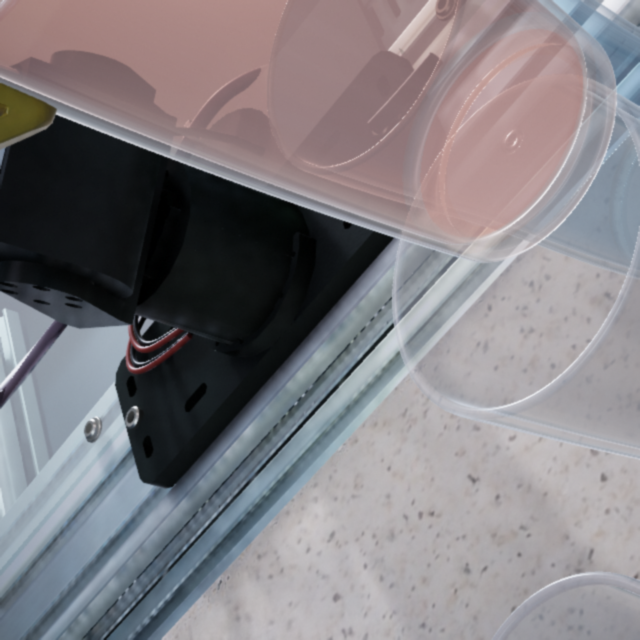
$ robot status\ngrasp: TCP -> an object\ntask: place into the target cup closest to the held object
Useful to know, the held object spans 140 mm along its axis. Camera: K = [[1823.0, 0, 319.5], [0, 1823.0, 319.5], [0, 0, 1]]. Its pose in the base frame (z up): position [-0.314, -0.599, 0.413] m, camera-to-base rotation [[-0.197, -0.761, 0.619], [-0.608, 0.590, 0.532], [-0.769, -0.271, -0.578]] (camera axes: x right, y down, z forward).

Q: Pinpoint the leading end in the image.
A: [522, 146]
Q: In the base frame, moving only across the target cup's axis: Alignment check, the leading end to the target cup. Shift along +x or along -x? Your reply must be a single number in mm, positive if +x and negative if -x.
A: -15.8
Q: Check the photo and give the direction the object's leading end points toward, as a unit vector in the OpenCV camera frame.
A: [0.75, 0.34, 0.56]
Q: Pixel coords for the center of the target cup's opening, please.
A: [510, 243]
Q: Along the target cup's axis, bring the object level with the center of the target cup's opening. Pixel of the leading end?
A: [536, 152]
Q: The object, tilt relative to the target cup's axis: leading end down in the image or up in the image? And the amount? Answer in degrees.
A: down, 4°
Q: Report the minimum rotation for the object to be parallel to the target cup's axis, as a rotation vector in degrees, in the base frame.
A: [-2, -3, 0]
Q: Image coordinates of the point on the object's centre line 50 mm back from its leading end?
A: [362, 54]
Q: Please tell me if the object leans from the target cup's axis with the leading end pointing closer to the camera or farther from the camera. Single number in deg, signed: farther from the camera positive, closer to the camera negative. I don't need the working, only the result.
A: -1
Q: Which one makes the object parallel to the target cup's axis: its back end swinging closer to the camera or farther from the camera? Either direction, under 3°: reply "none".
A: none
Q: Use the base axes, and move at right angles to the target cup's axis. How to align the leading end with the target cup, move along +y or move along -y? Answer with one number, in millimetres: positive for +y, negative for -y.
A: +15.4
